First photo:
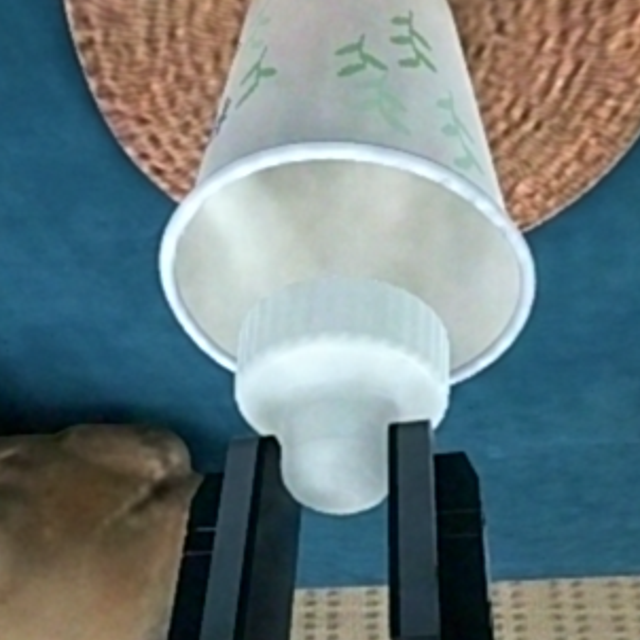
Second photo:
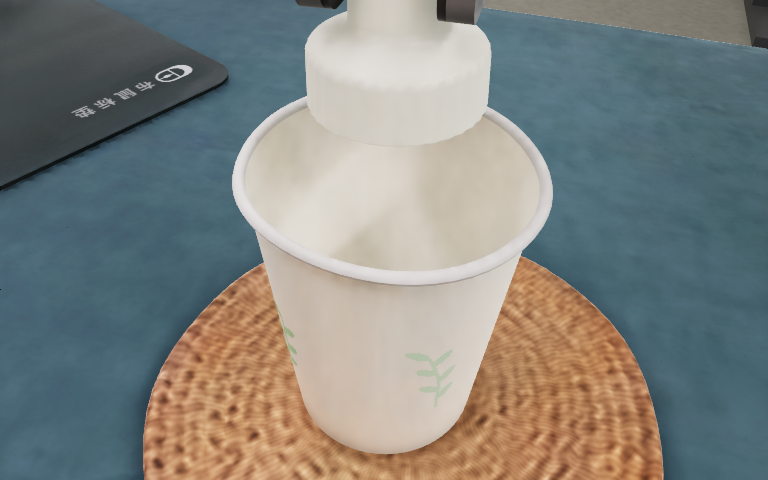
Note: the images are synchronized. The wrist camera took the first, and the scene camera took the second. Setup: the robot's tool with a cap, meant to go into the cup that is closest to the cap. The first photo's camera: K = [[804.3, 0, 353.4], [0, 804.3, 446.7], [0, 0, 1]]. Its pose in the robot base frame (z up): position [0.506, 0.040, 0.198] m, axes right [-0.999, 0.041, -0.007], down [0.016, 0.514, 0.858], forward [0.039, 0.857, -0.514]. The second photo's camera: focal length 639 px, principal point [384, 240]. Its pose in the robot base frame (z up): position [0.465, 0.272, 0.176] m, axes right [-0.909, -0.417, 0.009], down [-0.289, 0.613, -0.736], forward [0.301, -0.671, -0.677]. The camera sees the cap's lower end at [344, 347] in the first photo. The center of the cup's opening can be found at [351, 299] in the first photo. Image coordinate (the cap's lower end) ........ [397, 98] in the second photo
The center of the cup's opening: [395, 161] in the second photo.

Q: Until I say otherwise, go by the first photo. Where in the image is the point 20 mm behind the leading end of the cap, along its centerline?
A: [340, 438]
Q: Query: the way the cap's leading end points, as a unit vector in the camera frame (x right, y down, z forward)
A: [0.03, -0.85, 0.52]
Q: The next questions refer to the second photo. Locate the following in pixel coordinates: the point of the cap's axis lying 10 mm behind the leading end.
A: [397, 55]
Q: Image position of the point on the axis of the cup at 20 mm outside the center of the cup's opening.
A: [397, 82]
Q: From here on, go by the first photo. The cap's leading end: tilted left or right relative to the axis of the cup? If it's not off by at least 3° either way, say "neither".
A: neither
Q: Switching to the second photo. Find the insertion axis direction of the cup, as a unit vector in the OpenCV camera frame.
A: [-0.01, 0.74, 0.68]
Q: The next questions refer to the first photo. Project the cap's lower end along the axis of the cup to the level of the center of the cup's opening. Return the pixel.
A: [344, 289]
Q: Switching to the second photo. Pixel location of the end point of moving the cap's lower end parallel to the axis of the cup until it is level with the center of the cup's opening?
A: [395, 153]
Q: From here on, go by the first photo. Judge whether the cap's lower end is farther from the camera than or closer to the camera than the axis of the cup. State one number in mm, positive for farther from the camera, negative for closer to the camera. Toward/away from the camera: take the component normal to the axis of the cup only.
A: -2.9
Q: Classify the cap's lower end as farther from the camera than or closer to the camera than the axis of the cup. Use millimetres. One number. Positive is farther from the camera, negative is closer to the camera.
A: -2.9
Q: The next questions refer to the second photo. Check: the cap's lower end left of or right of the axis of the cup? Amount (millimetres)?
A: 0.1 mm right
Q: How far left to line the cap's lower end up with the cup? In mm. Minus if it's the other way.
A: +0.1
